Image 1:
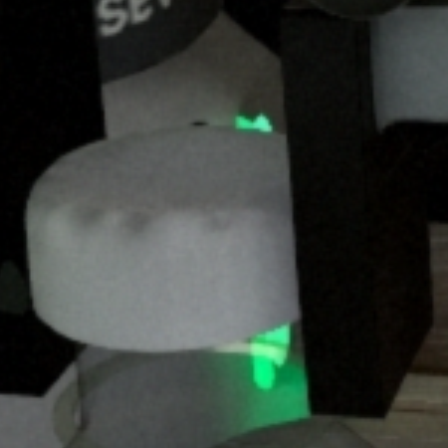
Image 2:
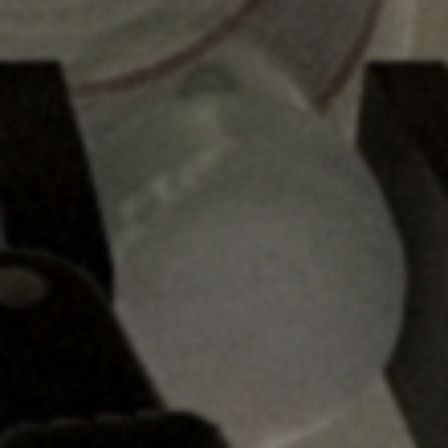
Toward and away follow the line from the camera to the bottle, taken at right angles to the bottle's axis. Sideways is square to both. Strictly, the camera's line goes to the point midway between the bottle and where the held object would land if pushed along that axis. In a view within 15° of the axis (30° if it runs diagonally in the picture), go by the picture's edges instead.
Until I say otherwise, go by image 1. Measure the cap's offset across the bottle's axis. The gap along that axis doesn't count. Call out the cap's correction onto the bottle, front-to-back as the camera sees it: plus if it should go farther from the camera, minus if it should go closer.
+1.9 mm

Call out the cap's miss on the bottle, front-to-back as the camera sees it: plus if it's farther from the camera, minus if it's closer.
-1.9 mm
